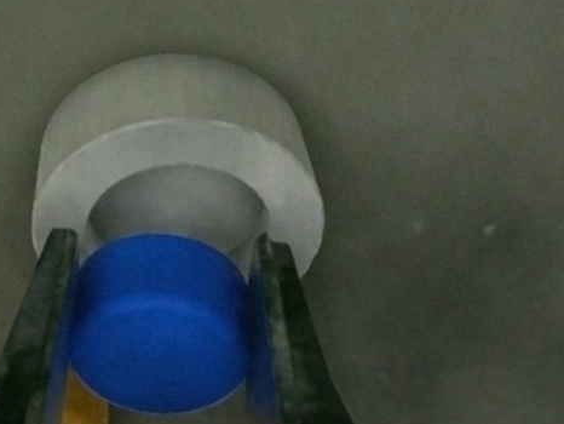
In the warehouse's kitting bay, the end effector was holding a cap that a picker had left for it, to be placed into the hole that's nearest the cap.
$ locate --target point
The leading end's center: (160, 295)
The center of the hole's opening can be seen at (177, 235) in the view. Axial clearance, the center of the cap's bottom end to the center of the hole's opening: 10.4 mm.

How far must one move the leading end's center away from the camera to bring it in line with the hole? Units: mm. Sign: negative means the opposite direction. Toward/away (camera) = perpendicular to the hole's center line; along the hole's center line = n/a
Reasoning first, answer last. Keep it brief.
Leading end at (160, 295), hole at (177, 235)
Gap along the axis ≈ 10.4 mm
Pushed straight in, it lands at (157, 250)
Its miss has a component of 13.9 px further from the camera
Scale that way ≈ 3.82 px/mm
Offset = 13.9 / 3.82 = 3.6 mm
So: -3.6
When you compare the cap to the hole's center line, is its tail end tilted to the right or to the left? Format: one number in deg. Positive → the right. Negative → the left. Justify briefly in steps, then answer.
Leading end at (160, 295)
10 mm back along its center line: (158, 345)
If it were straight, that would be at (163, 345)
The difference has a component of 4.6 px to the left
At about 6.0 px/mm, that's 4.6 / 6.0 = 0.8 mm
Its tail end leans asin(0.8 / 10) = 5° that way, so its leading end points to the right
So: -5
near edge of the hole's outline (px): (173, 164)
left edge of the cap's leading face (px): (73, 295)
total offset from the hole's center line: 5.4 mm
